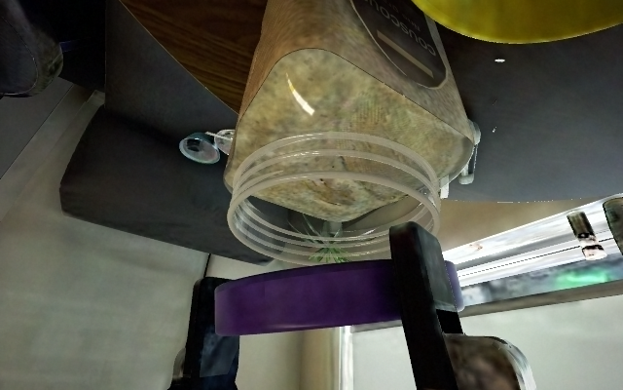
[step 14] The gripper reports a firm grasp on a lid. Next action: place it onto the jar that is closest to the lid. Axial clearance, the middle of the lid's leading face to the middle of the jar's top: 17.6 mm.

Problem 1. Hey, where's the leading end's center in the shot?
[334, 280]
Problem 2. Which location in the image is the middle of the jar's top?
[331, 234]
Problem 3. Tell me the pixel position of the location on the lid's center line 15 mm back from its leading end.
[339, 319]
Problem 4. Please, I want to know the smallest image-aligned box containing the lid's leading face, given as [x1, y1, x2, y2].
[215, 257, 454, 294]
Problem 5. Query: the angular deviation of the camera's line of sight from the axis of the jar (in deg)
65.3°
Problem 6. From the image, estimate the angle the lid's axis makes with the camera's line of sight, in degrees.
84.3°
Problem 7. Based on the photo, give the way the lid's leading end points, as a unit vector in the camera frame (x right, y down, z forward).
[-0.09, -0.92, 0.38]
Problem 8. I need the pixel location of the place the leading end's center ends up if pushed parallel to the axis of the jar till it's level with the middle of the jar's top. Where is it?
[334, 241]
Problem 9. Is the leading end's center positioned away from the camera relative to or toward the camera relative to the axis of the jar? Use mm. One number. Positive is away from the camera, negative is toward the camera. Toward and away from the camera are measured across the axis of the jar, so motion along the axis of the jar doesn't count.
+7
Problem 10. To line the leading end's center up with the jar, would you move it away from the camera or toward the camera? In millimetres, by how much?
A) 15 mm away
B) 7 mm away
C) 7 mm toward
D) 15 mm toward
C
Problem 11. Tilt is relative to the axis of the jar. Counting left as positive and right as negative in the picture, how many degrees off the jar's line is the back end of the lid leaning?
-7.5°
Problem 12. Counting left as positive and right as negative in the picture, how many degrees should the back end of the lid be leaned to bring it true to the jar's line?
7.5°
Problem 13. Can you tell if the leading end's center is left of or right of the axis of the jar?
right
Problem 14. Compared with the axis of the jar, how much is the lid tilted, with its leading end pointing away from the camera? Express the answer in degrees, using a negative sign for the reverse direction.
-10.4
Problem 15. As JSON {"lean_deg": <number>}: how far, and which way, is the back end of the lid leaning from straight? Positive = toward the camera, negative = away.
{"lean_deg": -10.4}
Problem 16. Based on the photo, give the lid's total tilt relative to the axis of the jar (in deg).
12.8°
